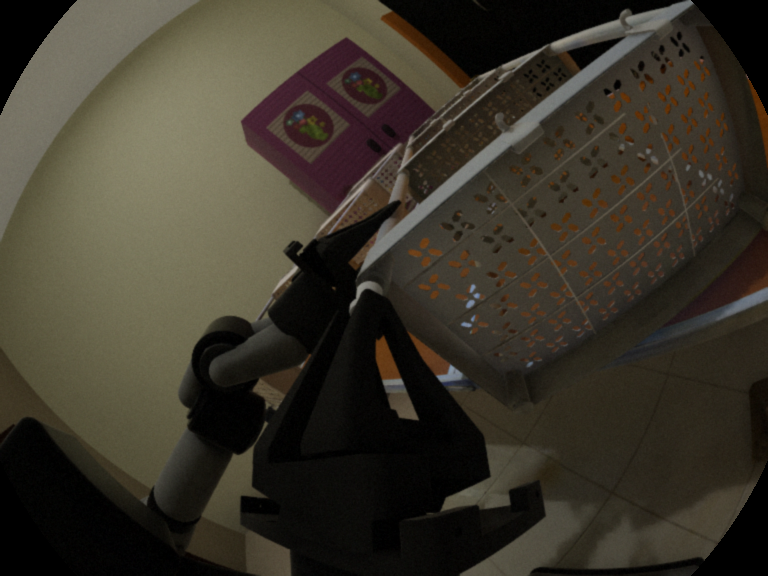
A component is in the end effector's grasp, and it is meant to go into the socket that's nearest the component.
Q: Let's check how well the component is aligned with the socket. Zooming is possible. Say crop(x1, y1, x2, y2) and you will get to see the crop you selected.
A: crop(330, 220, 430, 320)
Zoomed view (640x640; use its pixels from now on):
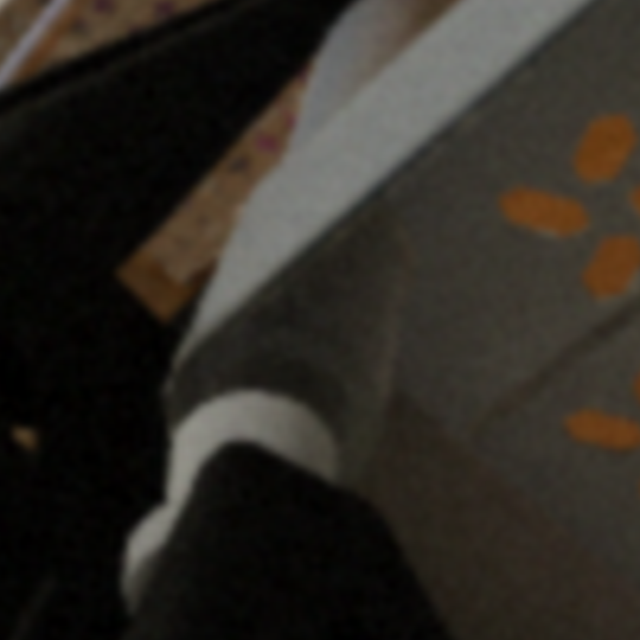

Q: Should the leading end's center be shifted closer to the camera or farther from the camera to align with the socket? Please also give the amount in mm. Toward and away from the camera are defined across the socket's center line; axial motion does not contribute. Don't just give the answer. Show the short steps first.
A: Leading end at (253,443), socket at (277,418)
Gap along the axis ≈ 16.4 mm
Pushed straight in, it lands at (282,333)
Its miss has a component of 83.8 px closer to the camera
Scale that way ≈ 9.3 px/mm
Offset = 83.8 / 9.3 = 9.0 mm
Final answer: farther, 9.0 mm

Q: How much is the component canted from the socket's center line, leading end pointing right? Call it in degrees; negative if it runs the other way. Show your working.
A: Leading end at (253,443)
10 mm back along its center line: (251,540)
If it were straight, that would be at (233,519)
The difference has a component of 22.4 px right
At about 13.17 px/mm, that's 22.4 / 13.17 = 1.7 mm
Its back end leans asin(1.7 / 10) = 10° that way, so its leading end points left
Final answer: -10

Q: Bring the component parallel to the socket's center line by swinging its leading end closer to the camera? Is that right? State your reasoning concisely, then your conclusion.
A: If it were straight, the component would be seen about 37° from end-on
It's seen about 48° from end-on
Its back end leans 48 - 37 = 11° farther from the camera, so its leading end points closer to the camera
Final answer: no
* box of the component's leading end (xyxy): [172, 386, 335, 495]
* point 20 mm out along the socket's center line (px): (241,558)
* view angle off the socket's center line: 36°
